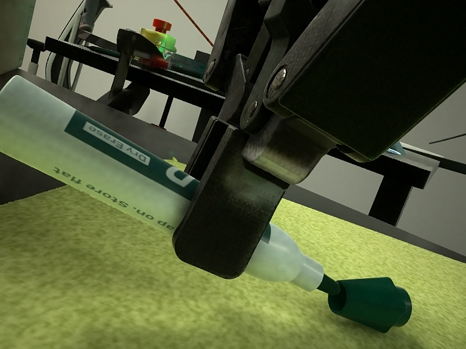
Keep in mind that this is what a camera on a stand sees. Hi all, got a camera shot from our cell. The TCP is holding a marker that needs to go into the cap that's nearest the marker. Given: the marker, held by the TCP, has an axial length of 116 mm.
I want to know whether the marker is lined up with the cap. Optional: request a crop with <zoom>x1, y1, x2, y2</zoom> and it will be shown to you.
<zoom>230, 149, 430, 349</zoom>
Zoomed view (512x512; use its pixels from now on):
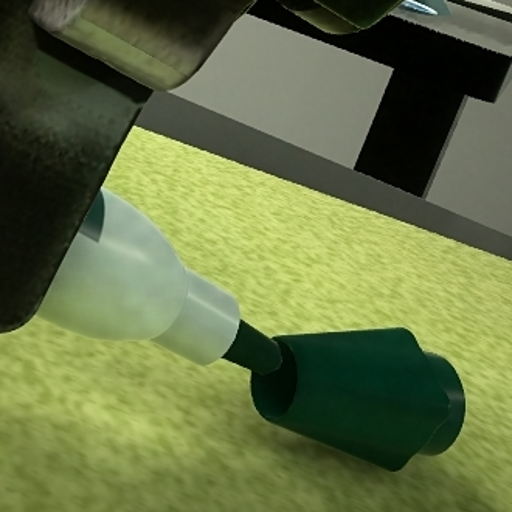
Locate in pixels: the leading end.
(277, 363)
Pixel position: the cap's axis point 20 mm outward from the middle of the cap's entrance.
(152, 359)
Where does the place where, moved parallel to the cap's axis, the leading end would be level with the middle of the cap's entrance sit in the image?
(326, 371)
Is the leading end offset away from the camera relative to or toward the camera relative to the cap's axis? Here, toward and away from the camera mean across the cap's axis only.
Toward
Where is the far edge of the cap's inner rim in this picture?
(252, 374)
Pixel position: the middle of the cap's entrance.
(274, 378)
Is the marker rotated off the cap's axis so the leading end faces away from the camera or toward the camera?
Away
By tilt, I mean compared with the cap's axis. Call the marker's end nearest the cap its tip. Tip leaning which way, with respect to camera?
Away from the camera.
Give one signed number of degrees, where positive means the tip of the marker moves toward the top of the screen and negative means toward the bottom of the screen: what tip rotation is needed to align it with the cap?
14.5
